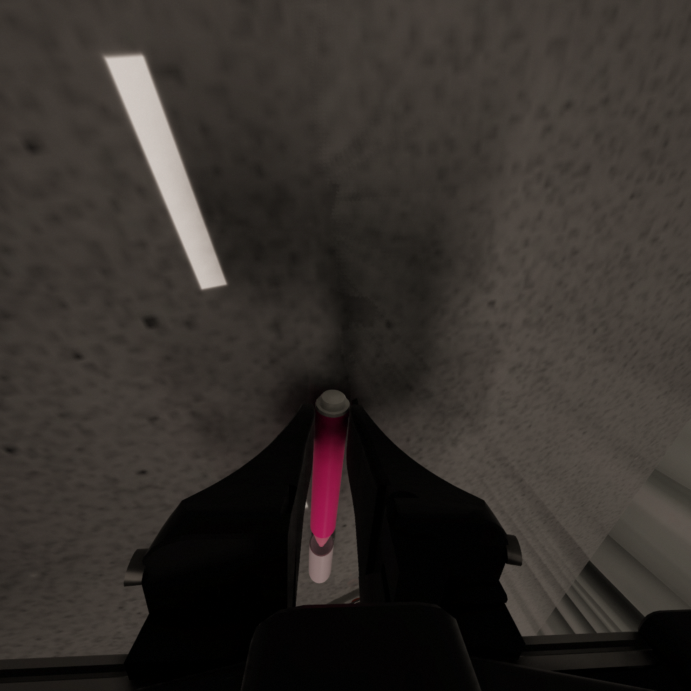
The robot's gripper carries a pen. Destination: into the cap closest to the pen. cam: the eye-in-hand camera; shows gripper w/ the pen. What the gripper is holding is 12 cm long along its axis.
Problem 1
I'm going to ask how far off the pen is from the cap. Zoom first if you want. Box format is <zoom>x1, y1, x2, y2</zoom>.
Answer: <zoom>270, 490, 370, 590</zoom>
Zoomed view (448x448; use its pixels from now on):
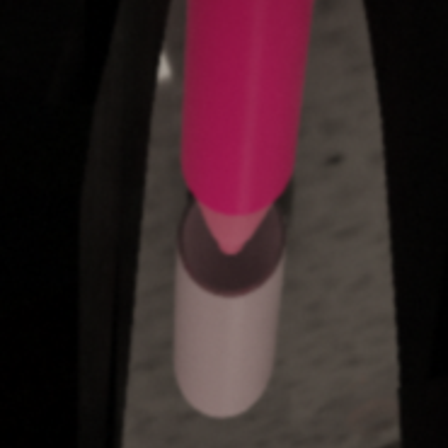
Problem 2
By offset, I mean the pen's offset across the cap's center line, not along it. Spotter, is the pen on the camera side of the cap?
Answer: Yes
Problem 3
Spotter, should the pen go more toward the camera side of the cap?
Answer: No
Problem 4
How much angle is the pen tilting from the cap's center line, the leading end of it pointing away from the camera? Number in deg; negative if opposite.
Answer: 0
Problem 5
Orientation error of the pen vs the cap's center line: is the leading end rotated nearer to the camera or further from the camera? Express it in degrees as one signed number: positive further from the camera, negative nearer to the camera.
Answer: 0
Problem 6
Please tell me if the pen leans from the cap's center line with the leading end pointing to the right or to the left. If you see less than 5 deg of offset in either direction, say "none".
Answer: none
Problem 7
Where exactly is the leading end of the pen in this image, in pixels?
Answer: [230, 244]
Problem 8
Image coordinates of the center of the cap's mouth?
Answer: [232, 233]
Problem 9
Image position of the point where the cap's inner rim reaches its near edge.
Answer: [228, 291]
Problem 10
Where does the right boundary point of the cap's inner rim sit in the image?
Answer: [281, 235]
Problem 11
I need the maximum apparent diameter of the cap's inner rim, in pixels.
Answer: 111
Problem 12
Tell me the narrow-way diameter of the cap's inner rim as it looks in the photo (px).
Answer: 97
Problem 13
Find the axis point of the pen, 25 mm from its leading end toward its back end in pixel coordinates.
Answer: [238, 143]
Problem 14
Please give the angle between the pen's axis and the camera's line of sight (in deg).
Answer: 26
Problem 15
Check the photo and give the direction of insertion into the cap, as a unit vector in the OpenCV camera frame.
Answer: [-0.08, 0.89, 0.44]
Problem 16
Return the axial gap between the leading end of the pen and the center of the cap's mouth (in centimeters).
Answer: 0.13
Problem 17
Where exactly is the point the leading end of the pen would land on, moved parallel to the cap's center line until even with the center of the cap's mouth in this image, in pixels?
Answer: [230, 249]
